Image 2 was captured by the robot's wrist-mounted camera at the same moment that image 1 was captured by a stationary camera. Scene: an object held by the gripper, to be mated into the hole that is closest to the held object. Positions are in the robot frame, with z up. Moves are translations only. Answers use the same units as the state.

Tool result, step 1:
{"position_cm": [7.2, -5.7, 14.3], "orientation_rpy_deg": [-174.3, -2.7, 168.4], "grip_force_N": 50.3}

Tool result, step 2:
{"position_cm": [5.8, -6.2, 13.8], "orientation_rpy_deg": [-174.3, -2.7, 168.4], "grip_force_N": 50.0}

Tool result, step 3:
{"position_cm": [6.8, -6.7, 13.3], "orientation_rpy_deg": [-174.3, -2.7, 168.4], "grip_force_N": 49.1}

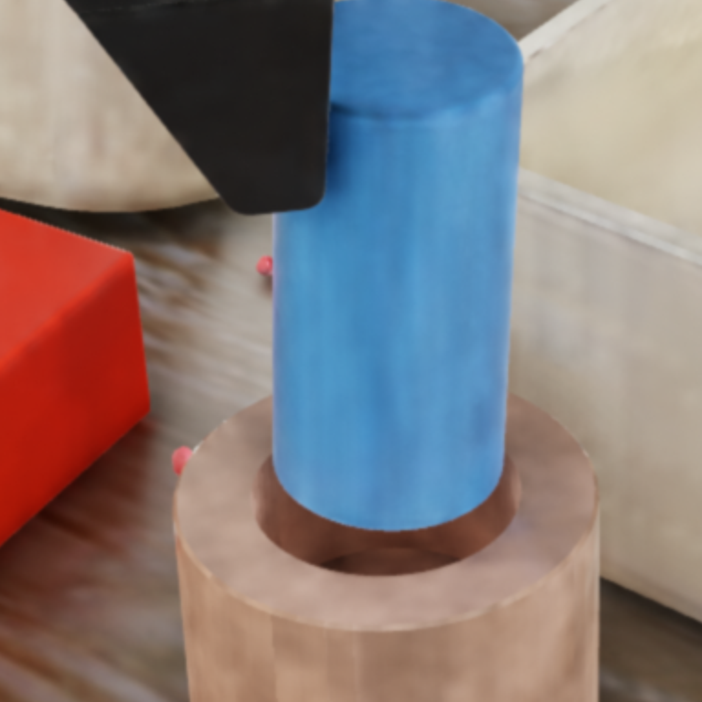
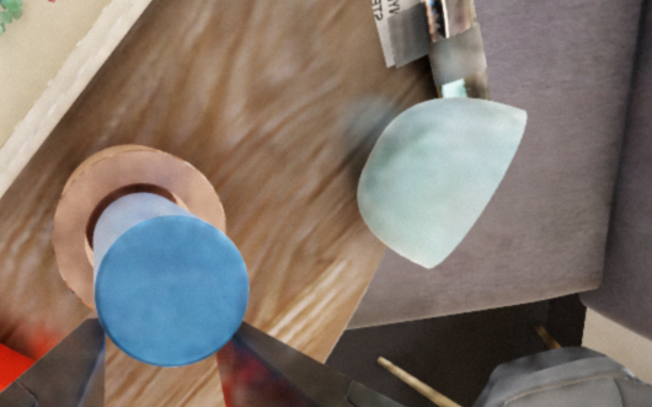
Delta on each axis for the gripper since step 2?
[1.0, -0.5, -0.5]
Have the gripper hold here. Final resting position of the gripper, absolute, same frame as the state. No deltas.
[6.8, -6.7, 13.3]
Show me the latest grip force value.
49.1 N
